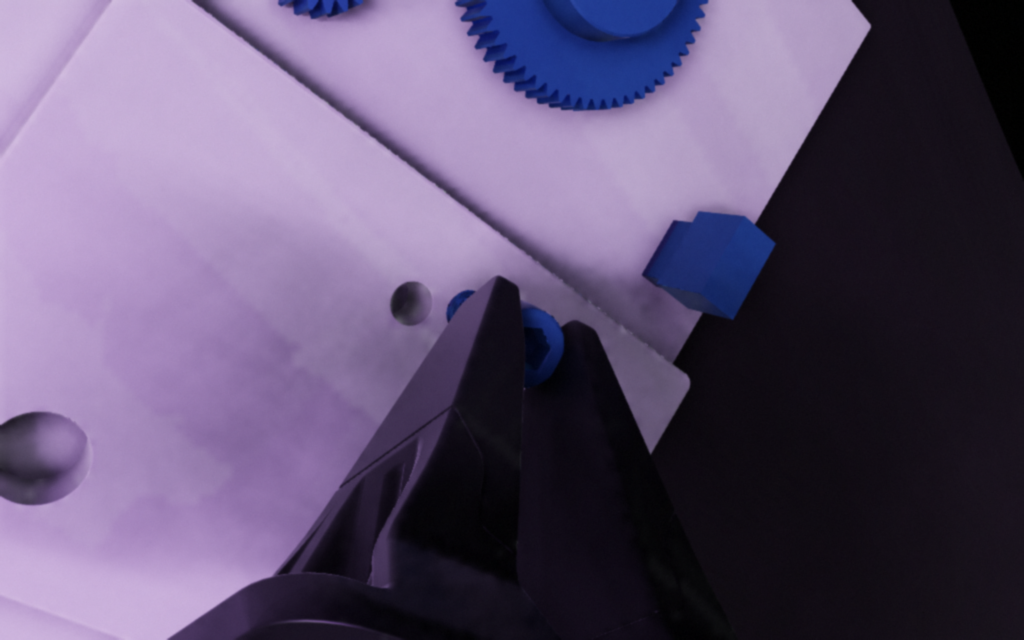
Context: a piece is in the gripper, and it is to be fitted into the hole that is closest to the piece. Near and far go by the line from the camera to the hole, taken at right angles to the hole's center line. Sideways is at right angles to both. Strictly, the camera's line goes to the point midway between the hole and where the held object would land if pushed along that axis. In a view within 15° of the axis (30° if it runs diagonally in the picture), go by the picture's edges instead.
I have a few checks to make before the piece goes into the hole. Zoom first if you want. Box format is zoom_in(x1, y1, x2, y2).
zoom_in(360, 220, 500, 360)
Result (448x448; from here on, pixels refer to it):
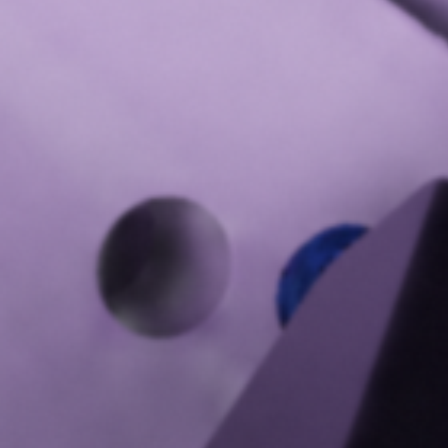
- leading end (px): (341, 292)
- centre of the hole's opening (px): (166, 268)
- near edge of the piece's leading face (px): (279, 266)
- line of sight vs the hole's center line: 23°
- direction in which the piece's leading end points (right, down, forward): [-0.38, -0.20, 0.90]
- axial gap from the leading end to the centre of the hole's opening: 22.3 mm
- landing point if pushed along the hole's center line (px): (197, 235)
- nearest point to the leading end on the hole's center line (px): (308, 329)
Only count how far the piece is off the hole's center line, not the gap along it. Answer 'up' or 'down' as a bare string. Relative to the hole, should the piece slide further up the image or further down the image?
down
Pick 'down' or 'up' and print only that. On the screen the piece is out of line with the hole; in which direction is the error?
up
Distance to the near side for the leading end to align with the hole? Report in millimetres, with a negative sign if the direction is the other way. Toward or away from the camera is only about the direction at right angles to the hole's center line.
1.1
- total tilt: 5°
